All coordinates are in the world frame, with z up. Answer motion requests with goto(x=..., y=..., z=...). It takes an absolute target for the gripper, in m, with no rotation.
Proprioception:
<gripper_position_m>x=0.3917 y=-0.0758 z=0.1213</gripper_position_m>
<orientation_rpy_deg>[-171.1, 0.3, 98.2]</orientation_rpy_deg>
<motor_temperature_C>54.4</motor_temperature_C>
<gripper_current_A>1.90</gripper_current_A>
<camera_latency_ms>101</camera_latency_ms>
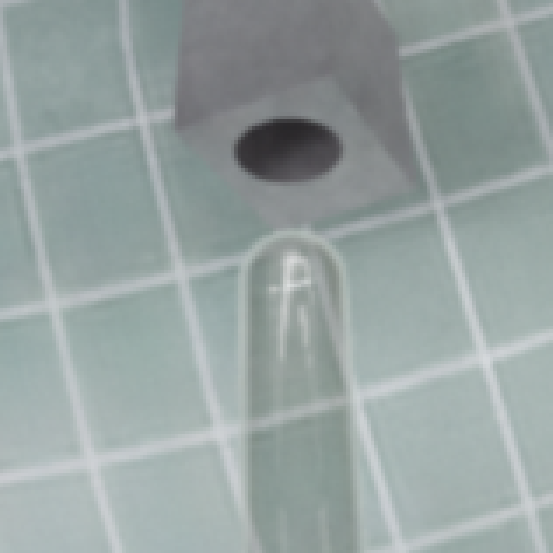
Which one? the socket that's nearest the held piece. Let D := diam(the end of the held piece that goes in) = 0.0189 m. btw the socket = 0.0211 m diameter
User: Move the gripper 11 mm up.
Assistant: goto(x=0.3917, y=-0.0758, z=0.1323)
